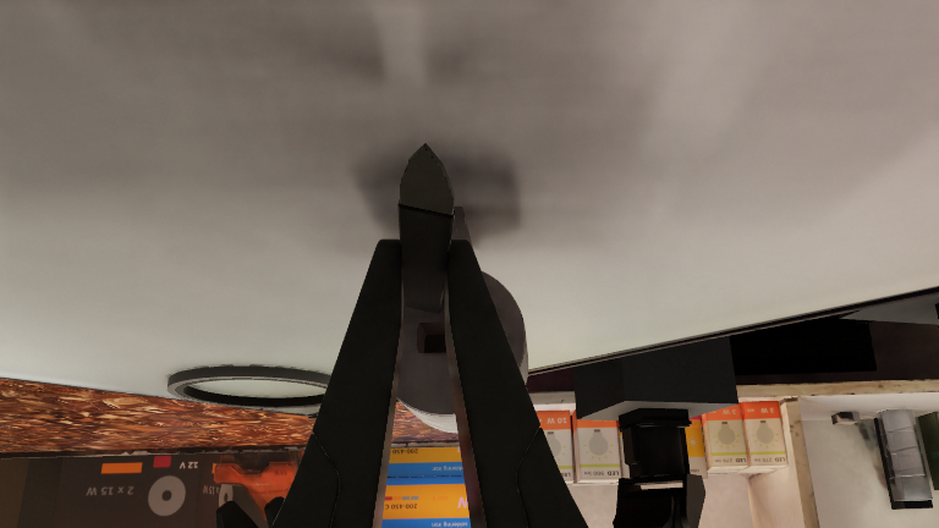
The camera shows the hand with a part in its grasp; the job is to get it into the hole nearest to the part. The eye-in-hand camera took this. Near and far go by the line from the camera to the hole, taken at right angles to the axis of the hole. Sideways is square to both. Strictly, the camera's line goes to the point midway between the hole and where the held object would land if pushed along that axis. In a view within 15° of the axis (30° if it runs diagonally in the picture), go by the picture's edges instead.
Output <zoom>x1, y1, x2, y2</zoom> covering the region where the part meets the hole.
<zoom>320, 210, 530, 420</zoom>
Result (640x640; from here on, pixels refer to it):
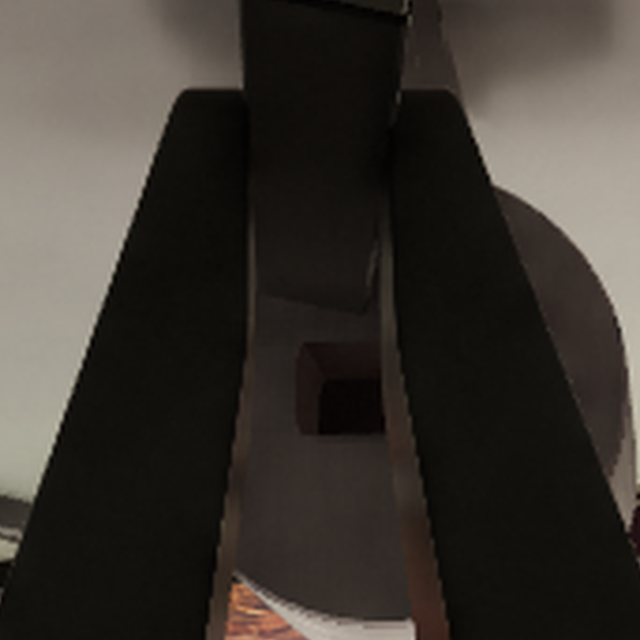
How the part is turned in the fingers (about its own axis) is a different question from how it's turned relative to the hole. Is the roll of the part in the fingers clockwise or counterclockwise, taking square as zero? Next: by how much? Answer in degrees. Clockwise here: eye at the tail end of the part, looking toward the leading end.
13° clockwise
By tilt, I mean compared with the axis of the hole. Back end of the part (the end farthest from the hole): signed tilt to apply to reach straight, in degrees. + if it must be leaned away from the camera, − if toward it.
7°
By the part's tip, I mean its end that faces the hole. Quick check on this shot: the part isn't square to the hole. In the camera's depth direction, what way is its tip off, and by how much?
Away from the camera, 7°
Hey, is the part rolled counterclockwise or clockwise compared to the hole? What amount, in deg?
12° clockwise
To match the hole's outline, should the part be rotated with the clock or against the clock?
against
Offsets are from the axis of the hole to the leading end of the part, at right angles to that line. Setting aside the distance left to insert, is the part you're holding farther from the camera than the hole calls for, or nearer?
Farther
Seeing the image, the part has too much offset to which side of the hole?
The left
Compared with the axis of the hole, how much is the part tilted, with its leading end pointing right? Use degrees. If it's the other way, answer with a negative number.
-7
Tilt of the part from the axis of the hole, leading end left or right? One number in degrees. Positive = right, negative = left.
-7
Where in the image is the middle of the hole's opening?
[388, 386]
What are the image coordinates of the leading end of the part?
[312, 295]
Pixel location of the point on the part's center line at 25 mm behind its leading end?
[316, 198]
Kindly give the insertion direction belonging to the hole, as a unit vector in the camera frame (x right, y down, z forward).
[0.10, 0.34, 0.93]
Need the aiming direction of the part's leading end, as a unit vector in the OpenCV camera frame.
[-0.07, 0.30, 0.95]
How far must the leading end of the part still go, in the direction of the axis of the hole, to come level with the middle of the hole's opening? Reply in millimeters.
4.9 mm
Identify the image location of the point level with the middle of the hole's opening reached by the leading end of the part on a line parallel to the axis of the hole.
[322, 314]
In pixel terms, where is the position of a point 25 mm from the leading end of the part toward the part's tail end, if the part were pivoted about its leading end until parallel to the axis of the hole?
[249, 182]
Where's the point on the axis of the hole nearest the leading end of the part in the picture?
[380, 369]
